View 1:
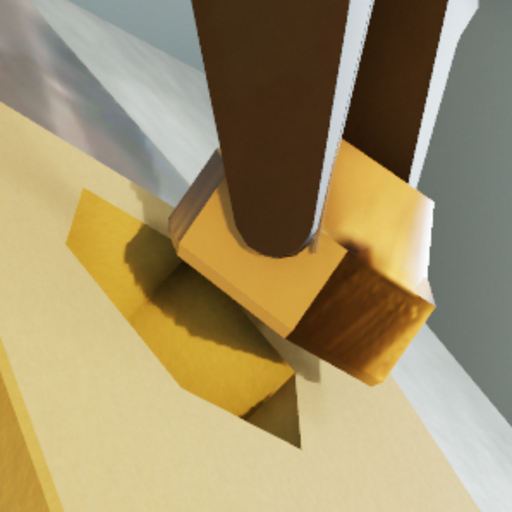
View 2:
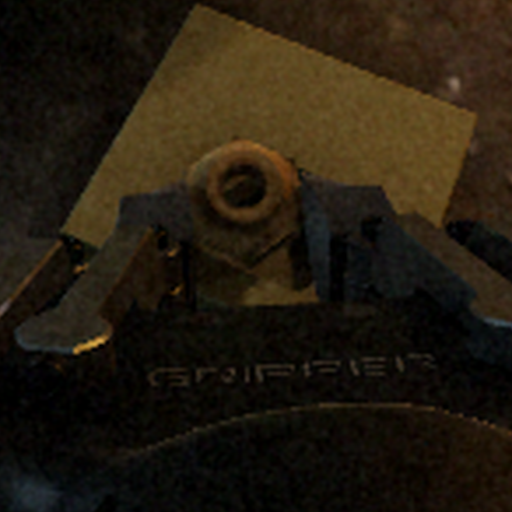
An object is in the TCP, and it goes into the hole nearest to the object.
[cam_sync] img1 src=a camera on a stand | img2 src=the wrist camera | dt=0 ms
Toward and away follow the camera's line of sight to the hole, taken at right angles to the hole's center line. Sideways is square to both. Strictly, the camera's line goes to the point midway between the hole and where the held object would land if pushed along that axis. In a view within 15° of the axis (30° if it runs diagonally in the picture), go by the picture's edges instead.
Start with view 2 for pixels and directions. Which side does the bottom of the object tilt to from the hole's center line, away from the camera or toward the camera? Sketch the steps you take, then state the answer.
Bottom at (241, 210)
10 mm back along its center line: (243, 197)
If it were straight, that would be at (247, 188)
The difference has a component of 9.2 px toward the camera
At about 4.1 px/mm, that's 9.2 / 4.1 = 2.2 mm
Its back end leans asin(2.2 / 10) = 13° that way, so its bottom points away from the camera
=> Away

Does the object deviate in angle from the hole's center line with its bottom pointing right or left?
Right
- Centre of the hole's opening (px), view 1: (186, 312)
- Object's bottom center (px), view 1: (265, 305)
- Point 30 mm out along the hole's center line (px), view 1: (401, 88)
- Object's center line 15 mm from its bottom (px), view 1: (349, 183)
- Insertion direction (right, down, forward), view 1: [-0.65, 0.73, 0.21]
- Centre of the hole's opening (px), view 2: (287, 224)
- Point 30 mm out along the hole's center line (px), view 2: (309, 155)
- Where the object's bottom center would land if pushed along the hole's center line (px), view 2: (240, 217)
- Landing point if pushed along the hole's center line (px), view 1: (242, 328)

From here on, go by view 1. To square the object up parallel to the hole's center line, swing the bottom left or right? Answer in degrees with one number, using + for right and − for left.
-9

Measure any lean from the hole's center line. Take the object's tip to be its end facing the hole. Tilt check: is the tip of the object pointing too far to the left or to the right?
right
